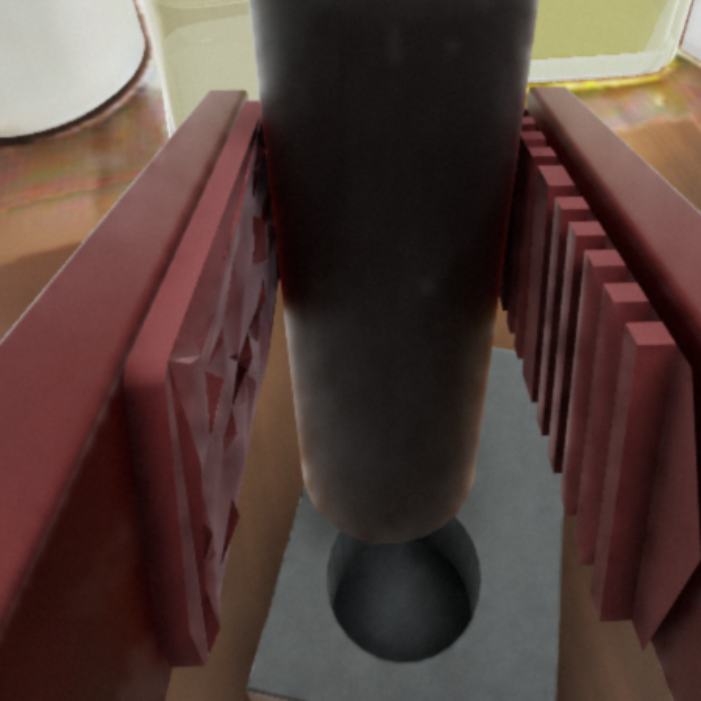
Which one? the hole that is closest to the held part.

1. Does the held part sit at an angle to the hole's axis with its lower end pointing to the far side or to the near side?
Near side

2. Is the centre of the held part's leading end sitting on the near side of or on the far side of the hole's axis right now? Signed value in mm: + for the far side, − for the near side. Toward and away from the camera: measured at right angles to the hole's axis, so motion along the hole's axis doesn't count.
4.9

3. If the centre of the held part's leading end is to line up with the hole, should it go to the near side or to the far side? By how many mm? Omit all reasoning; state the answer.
4.9 mm to the near side
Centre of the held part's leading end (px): [389, 462]
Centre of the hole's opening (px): [403, 572]
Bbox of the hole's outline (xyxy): [327, 495, 480, 662]
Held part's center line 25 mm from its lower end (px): [390, 342]
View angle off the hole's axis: 18 deg
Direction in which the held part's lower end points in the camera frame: [-0.02, 0.79, 0.61]
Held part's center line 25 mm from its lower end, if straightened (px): [390, 363]
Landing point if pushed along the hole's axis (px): [388, 539]
